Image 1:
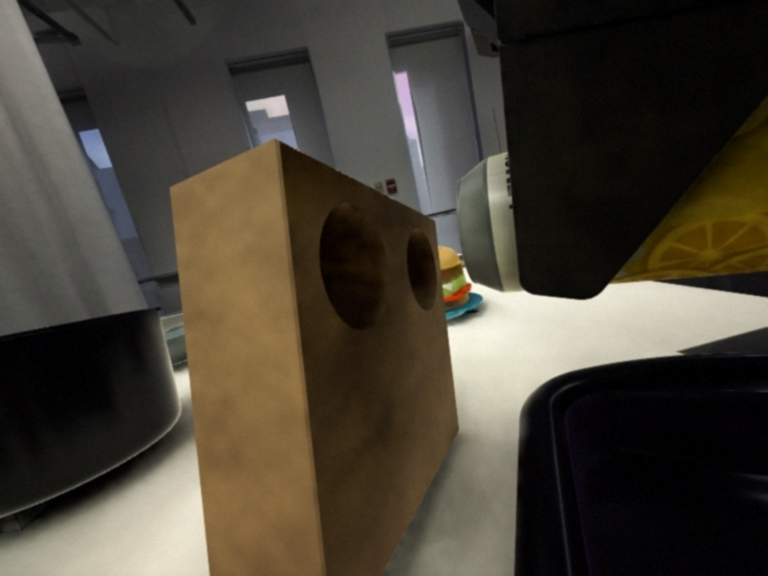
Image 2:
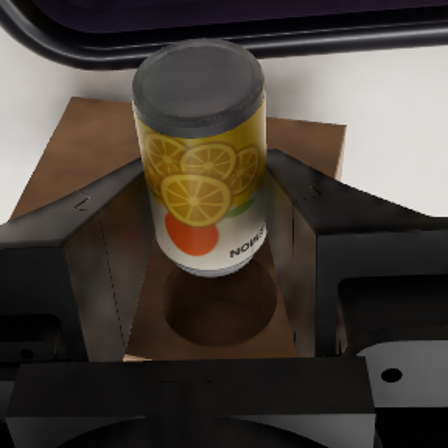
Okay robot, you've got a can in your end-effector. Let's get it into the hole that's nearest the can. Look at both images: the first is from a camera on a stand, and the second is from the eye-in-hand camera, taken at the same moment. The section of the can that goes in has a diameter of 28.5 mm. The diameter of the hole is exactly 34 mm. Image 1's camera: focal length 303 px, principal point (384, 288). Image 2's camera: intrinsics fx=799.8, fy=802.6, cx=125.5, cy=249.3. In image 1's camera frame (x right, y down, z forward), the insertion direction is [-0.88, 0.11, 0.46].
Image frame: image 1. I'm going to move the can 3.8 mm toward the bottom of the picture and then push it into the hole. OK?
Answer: Yes. It's already straight, so go ahead.
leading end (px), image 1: (468, 232)
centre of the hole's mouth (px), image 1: (360, 267)
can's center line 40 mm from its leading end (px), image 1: (715, 187)
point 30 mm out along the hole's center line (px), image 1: (473, 248)
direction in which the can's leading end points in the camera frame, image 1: [-0.89, 0.10, 0.45]
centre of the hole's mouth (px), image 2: (218, 296)
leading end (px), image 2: (212, 241)
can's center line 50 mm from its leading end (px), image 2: (197, 89)
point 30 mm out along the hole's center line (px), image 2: (212, 229)
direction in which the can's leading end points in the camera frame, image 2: [0.15, 0.63, 0.76]
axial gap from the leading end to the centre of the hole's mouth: 29.6 mm
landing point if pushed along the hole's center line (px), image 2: (217, 307)
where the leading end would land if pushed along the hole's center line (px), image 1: (357, 253)
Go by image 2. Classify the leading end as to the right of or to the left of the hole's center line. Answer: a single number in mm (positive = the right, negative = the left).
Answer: -0.4
